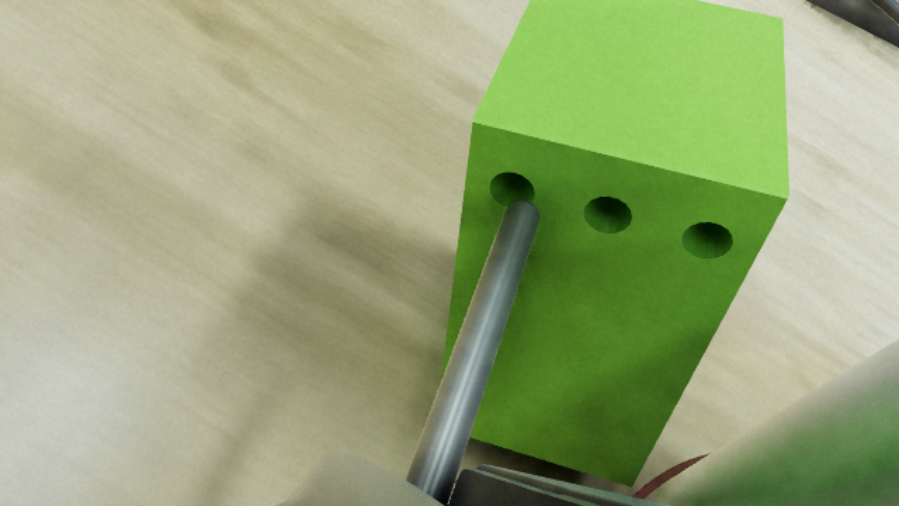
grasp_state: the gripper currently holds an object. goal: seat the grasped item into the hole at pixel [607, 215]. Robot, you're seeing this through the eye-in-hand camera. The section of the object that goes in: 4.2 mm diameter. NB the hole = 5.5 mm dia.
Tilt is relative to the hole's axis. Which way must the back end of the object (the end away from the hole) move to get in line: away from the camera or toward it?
Toward it
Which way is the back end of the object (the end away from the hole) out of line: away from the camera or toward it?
Away from the camera
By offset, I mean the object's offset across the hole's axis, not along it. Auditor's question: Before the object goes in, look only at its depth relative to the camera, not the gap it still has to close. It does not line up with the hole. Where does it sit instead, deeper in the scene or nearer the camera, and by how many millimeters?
Deeper in the scene, 1.5 mm
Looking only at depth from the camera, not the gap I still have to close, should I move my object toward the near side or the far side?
Toward the near side.
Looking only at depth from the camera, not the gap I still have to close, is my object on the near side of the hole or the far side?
It's on the far side.
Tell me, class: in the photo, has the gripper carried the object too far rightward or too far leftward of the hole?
It has carried it too far leftward.
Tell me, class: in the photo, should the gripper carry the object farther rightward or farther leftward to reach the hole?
It should carry it farther rightward.
